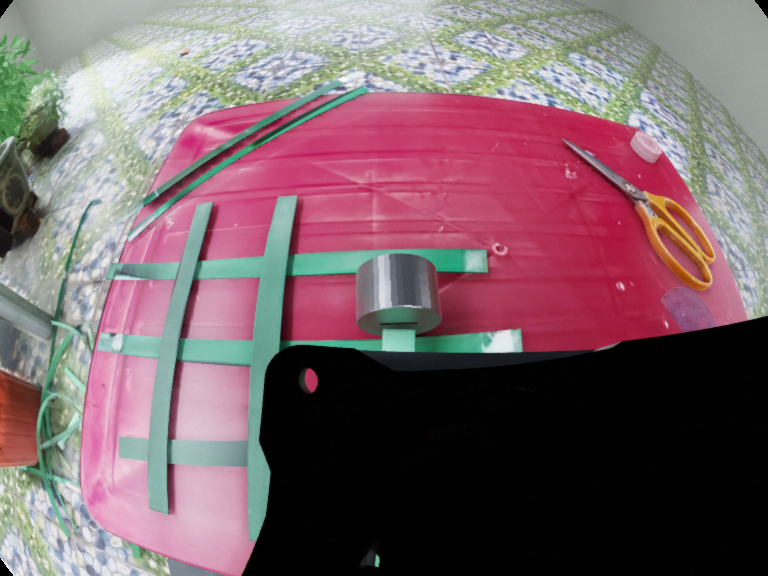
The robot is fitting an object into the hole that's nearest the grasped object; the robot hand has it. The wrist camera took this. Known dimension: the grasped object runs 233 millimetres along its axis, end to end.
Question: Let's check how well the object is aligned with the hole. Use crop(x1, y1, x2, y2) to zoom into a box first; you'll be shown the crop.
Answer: crop(340, 290, 440, 390)
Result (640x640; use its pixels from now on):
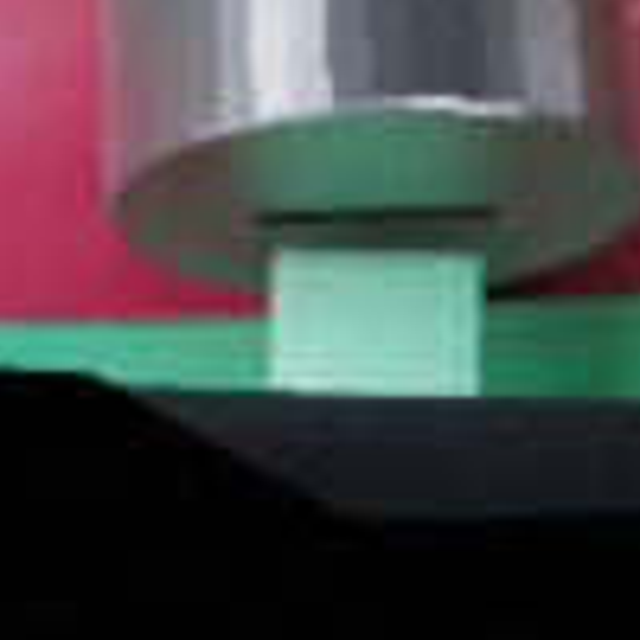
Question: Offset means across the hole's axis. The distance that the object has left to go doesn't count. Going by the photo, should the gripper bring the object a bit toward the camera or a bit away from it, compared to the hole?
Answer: A bit toward the camera, 4.0 mm.
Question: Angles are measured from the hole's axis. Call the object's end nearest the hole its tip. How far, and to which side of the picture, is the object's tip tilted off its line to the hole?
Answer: 4° to the right
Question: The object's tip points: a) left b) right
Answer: b
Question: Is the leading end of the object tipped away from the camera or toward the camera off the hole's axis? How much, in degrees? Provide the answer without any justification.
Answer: 0°
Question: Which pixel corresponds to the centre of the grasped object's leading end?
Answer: [377, 252]
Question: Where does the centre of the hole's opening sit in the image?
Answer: [378, 215]
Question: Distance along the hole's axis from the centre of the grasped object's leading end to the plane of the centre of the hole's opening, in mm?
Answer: 1.5 mm
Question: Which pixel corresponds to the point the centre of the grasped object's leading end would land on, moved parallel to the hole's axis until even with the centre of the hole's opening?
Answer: [376, 233]
